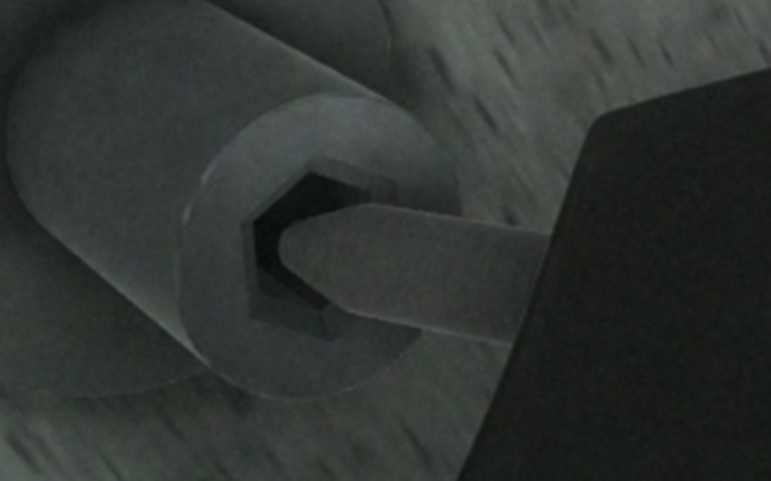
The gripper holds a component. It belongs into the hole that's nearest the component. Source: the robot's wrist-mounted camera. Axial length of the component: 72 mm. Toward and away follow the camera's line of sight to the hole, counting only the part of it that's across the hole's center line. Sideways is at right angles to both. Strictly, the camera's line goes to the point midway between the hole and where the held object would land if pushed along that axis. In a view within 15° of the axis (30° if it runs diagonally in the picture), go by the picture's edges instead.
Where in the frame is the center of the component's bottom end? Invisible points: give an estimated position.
(294, 245)
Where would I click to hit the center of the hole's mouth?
(325, 249)
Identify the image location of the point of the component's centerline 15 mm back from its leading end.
(449, 274)
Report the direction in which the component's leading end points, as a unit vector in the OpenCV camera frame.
[-0.71, -0.01, 0.71]
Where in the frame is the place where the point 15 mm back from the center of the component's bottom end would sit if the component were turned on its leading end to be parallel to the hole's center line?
(401, 319)
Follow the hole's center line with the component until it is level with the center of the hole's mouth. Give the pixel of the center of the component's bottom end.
(255, 218)
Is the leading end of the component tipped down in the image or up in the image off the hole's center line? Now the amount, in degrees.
15 degrees down
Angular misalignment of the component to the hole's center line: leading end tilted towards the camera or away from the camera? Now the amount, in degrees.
6 degrees towards
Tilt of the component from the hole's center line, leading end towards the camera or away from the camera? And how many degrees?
6 degrees towards
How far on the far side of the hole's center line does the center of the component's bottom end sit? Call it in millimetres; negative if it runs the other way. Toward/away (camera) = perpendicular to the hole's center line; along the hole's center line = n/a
-5.9
